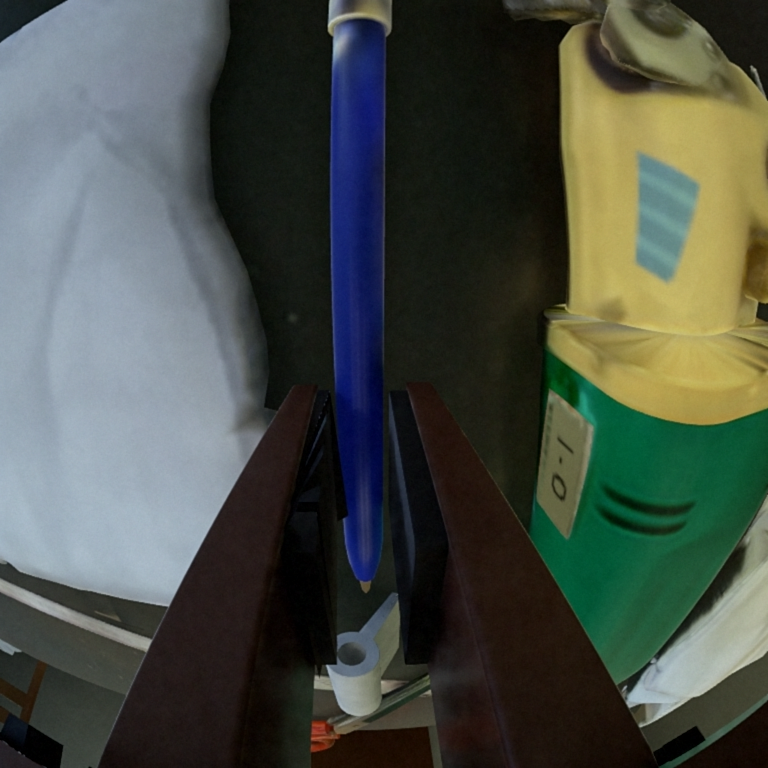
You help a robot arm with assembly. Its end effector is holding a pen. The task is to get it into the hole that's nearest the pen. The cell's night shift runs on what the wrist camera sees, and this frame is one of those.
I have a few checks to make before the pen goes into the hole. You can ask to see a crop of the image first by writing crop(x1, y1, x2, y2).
crop(290, 500, 470, 680)
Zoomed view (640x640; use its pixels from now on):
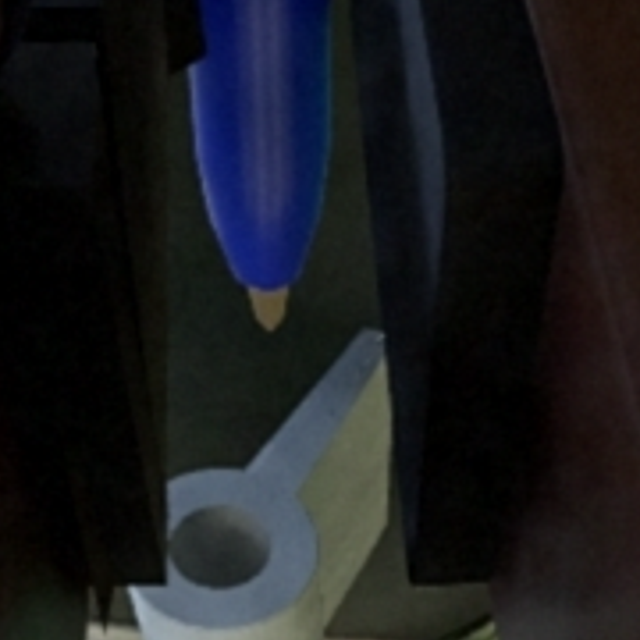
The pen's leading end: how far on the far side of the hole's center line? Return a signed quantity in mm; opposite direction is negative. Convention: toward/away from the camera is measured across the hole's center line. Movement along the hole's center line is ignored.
1.2
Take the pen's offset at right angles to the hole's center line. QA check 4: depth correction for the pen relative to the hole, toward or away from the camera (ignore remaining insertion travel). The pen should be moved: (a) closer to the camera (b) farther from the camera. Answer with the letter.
a
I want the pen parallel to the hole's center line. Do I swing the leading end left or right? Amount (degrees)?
right, 1°
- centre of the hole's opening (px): (220, 546)
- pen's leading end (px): (270, 331)
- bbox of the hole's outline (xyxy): [168, 505, 271, 589]
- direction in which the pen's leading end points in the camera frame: [0.00, 0.93, 0.38]
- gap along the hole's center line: 31.2 mm
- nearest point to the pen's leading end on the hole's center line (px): (190, 351)
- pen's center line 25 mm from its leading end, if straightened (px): (254, 85)
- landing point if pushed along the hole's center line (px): (285, 529)
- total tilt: 1°
